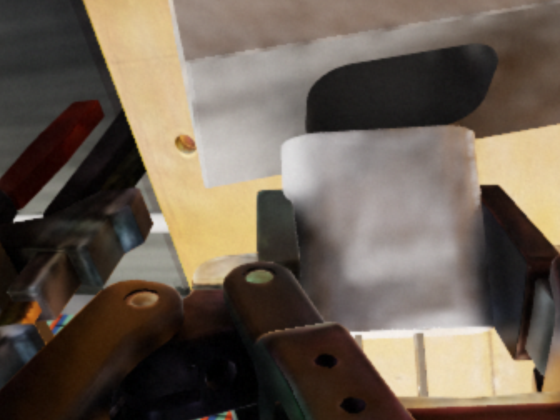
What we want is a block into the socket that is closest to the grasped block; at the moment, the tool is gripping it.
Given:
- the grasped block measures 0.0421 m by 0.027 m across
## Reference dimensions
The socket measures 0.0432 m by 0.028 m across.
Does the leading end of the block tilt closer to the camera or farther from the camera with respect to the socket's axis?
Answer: Closer
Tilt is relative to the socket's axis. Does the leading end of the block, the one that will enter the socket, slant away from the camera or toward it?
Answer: toward
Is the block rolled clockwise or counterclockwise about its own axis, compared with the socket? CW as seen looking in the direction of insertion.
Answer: Counterclockwise
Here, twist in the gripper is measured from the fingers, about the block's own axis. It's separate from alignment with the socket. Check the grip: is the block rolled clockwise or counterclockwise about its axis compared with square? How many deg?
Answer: Counterclockwise, 6°
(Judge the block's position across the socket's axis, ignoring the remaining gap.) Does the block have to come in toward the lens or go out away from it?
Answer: in
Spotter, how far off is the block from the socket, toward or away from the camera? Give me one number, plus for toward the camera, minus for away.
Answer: -4 mm
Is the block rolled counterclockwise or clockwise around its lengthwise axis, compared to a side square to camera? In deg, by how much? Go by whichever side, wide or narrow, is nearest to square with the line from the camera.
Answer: Clockwise, 4°
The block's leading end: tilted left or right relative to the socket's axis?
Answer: Right
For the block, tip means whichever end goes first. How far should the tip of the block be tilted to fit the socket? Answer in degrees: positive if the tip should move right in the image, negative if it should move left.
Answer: -15°
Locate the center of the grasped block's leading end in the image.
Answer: (375, 148)
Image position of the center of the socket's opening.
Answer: (399, 97)
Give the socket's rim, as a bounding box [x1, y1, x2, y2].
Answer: [305, 43, 498, 144]
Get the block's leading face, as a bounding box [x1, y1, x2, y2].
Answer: [281, 125, 474, 168]
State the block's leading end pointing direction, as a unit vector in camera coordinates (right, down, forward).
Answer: [-0.03, -0.97, 0.22]
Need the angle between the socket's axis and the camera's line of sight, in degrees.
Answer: 55°
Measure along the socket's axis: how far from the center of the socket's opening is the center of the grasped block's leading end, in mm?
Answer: 8 mm
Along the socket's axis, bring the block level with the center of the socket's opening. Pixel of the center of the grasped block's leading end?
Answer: (366, 122)
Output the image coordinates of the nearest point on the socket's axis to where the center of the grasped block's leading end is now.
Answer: (410, 124)
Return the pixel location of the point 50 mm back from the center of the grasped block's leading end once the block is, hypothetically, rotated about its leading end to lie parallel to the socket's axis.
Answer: (448, 356)
